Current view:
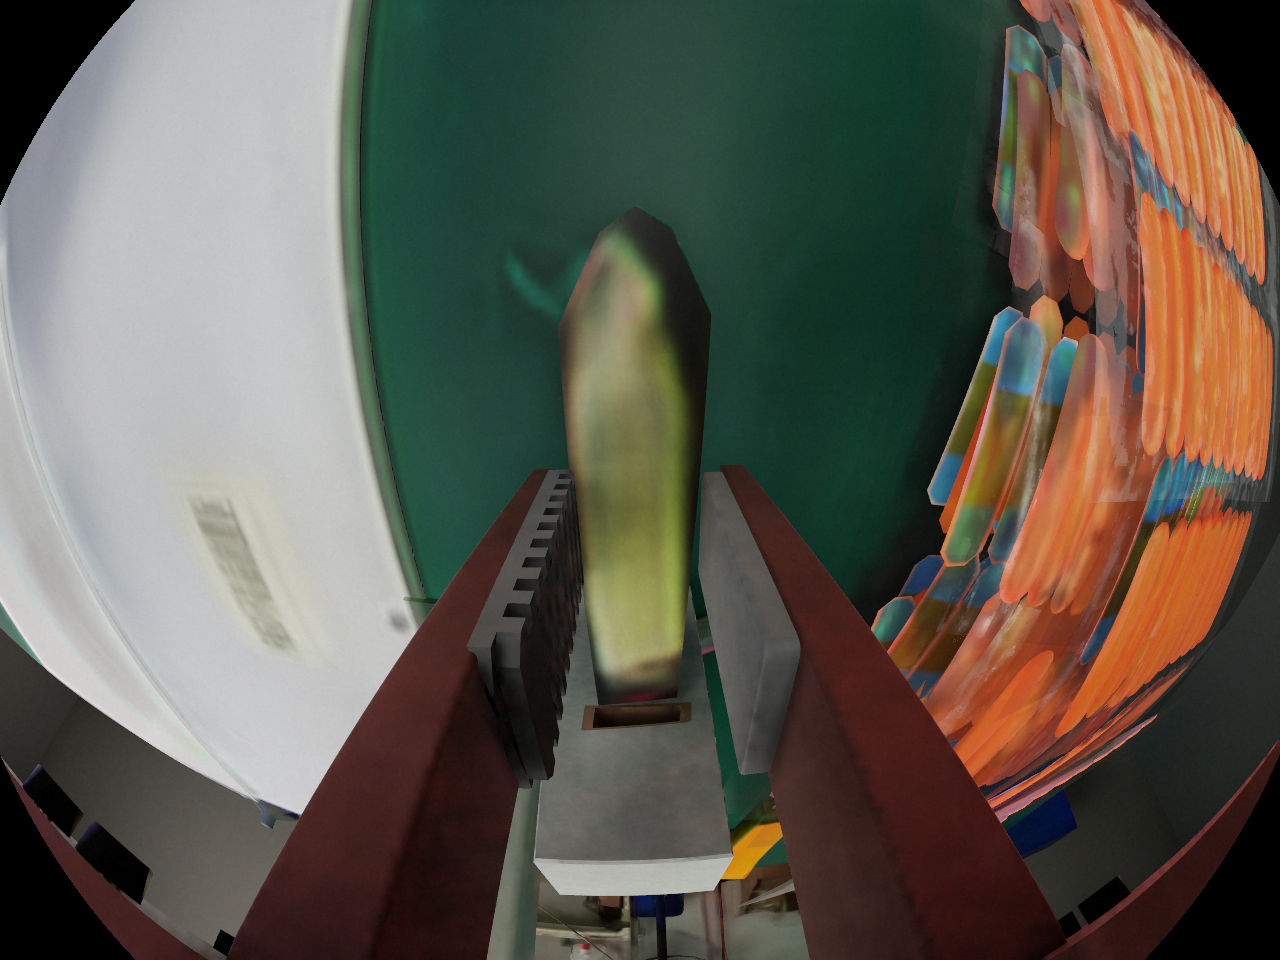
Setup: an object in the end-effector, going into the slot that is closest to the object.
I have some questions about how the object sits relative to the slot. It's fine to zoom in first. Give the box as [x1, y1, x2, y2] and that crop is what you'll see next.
[460, 470, 770, 780]
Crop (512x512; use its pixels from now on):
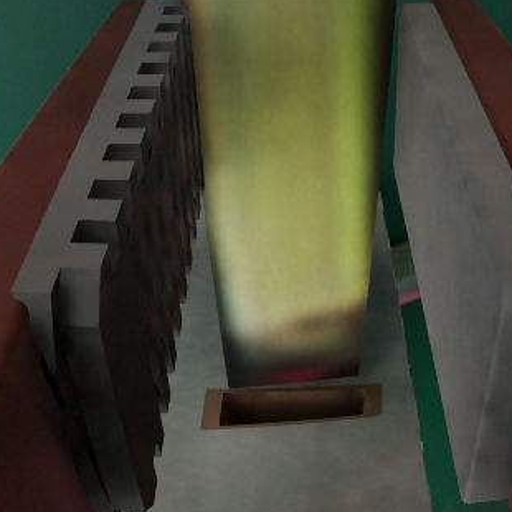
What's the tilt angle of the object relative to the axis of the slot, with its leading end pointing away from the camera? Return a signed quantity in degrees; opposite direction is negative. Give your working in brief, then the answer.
Leading end at [294, 374]
50 mm back along its center line: [286, 79]
If it were straight, that would be at [287, 75]
The difference has a component of 4.6 px towards the camera
At about 5.77 px/mm, that's 4.6 / 5.77 = 0.8 mm
Its back end leans asin(0.8 / 50) = 1° that way, so its leading end points away from the camera
So: 1
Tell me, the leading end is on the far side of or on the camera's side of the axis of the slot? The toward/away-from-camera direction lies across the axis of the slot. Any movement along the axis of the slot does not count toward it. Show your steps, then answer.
Leading end at [294, 374], slot at [293, 407]
Gap along the axis ≈ 0.6 mm
Pushed straight in, it lands at [294, 376]
Its miss has a component of 31.7 px away from the camera
Scale that way ≈ 5.93 px/mm
Offset = 31.7 / 5.93 = 5.3 mm
So: far side
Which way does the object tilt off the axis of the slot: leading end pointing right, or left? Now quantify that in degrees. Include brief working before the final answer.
Leading end at [294, 374]
50 mm back along its center line: [286, 79]
If it were straight, that would be at [287, 75]
The difference has a component of 0.6 px left
At about 10.34 px/mm, that's 0.6 / 10.34 = 0.1 mm
Its back end leans asin(0.1 / 50) = 0° that way
So: 0 degrees
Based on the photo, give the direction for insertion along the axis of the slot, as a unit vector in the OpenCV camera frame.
[0.01, 0.87, 0.49]
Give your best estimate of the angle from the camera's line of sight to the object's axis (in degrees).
34 degrees
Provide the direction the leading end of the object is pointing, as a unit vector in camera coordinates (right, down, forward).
[0.01, 0.86, 0.51]
